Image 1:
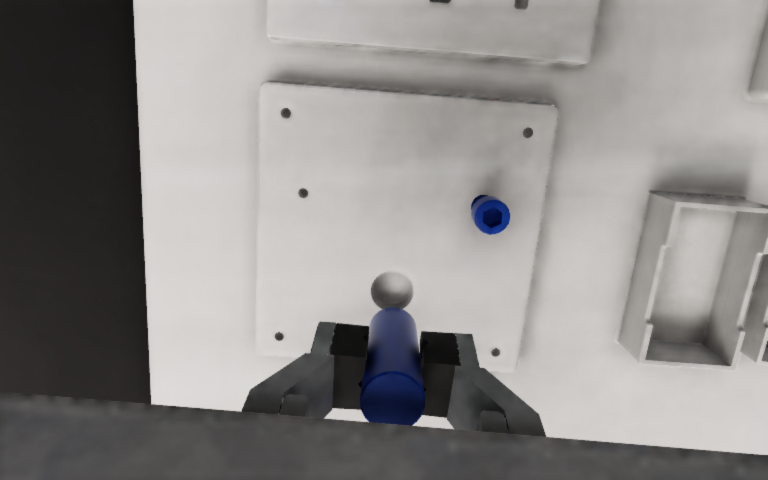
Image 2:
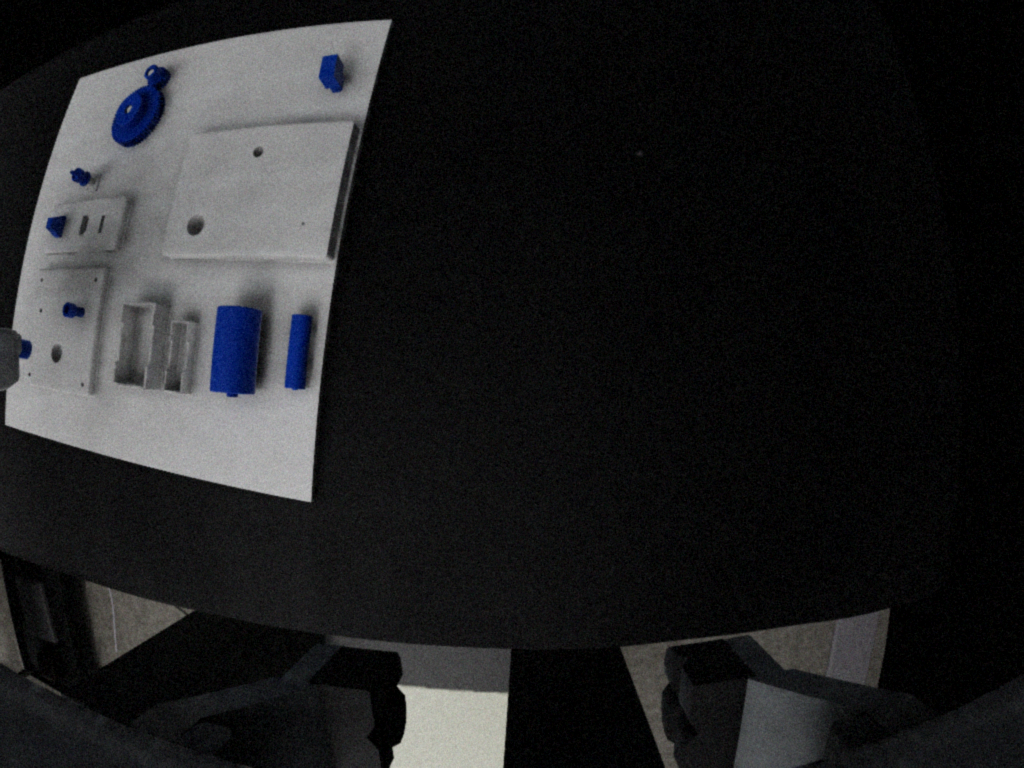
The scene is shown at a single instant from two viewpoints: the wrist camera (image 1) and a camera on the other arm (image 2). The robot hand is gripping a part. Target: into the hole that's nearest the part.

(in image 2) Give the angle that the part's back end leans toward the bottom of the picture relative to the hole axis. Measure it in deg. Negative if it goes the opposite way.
-4

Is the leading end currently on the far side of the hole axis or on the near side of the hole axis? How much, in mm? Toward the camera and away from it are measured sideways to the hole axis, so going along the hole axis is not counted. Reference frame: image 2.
0 mm

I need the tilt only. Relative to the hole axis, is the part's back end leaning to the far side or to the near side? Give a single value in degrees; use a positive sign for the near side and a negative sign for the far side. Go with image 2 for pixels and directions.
-1
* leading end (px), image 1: [392, 329]
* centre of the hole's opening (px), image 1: [392, 291]
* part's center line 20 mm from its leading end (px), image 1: [392, 353]
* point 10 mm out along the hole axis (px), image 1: [392, 300]
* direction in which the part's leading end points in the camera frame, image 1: [0.02, -0.19, 0.98]
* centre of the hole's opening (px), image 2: [56, 352]
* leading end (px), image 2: [27, 349]
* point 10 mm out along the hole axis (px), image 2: [48, 352]
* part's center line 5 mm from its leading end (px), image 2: [23, 349]
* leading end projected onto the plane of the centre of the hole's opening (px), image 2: [56, 353]
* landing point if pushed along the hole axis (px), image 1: [391, 291]

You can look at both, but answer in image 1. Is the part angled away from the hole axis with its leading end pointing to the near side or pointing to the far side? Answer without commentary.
far side

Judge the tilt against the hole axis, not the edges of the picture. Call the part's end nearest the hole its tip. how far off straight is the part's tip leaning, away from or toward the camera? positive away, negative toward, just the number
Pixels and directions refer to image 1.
+4°
